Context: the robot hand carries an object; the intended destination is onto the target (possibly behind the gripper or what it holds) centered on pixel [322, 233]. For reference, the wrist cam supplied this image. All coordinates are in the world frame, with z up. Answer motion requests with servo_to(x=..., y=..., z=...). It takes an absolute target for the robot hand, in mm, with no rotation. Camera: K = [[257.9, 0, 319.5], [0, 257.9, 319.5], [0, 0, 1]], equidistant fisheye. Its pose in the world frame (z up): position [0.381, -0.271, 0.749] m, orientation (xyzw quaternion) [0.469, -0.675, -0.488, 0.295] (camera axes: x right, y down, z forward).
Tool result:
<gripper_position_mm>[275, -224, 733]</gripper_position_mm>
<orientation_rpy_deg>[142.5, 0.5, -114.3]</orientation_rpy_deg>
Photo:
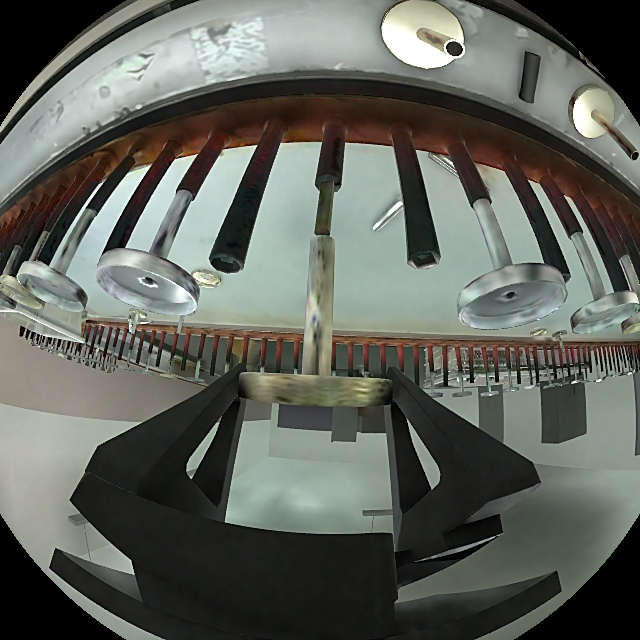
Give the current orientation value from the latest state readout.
[142.5, 0.5, -114.3]

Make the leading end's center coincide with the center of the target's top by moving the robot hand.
servo_to(x=277, y=-224, z=729)
